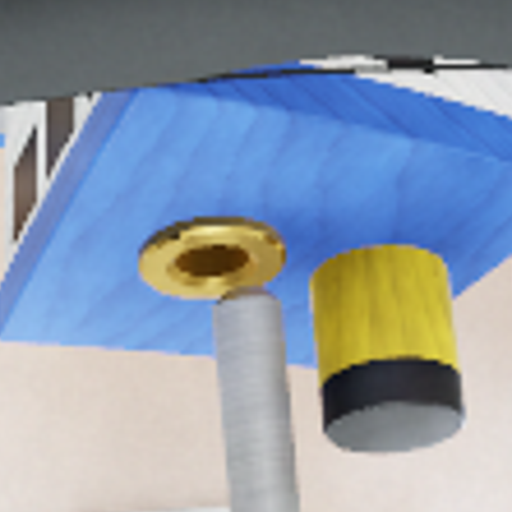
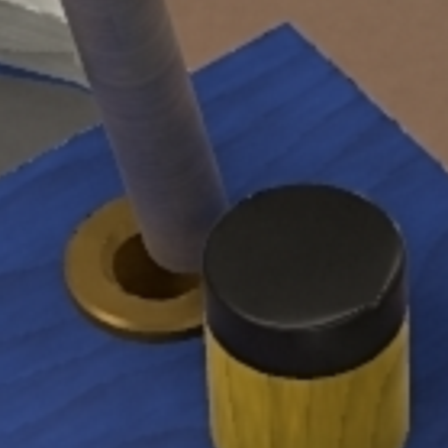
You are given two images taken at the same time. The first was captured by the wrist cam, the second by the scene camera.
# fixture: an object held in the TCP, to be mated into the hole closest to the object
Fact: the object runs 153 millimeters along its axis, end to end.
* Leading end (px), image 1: [245, 289]
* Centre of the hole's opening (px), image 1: [212, 267]
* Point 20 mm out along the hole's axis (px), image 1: [223, 422]
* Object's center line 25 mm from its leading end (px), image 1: [264, 501]
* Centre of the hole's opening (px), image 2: [159, 256]
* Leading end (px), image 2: [193, 242]
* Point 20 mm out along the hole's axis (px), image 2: [148, 94]
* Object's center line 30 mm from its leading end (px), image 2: [134, 66]
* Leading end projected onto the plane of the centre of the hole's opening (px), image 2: [194, 269]
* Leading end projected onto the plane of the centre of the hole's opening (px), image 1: [243, 264]

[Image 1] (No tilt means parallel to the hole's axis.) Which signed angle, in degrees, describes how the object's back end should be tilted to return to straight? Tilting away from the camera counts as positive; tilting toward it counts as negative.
-16°

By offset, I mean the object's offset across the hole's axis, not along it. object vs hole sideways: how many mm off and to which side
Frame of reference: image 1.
3.5 mm, right

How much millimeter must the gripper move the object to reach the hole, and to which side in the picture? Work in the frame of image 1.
3.5 mm to the left

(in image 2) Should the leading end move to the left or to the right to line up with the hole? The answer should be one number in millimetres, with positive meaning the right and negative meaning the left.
-3.0
